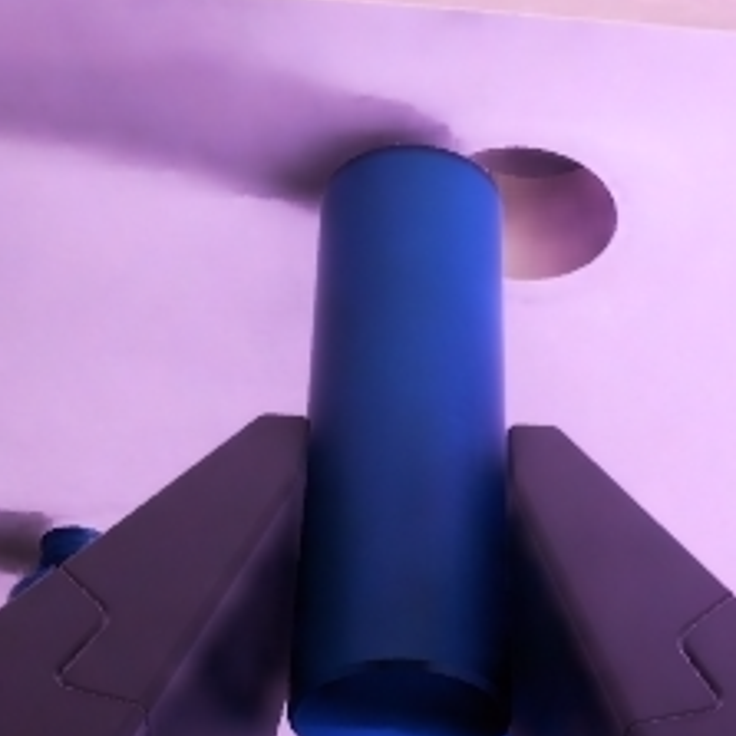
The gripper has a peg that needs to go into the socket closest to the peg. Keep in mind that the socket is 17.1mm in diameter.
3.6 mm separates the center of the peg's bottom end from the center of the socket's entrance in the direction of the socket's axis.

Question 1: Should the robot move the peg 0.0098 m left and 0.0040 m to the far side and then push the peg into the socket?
Not yet. That move goes the wrong way. Tilt the peg's tail end 5° left, pivoting on its leading end. Move the peg 0.0098 m right and 0.0040 m to the far side. Then guide it straight in.
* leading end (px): [411, 203]
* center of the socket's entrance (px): [520, 216]
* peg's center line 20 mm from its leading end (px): [407, 386]
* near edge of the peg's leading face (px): [416, 140]
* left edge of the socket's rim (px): [424, 206]
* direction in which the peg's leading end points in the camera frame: [-0.01, -0.71, 0.71]
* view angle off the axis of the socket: 46°
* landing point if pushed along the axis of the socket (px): [415, 174]
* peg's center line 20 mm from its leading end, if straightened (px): [387, 381]
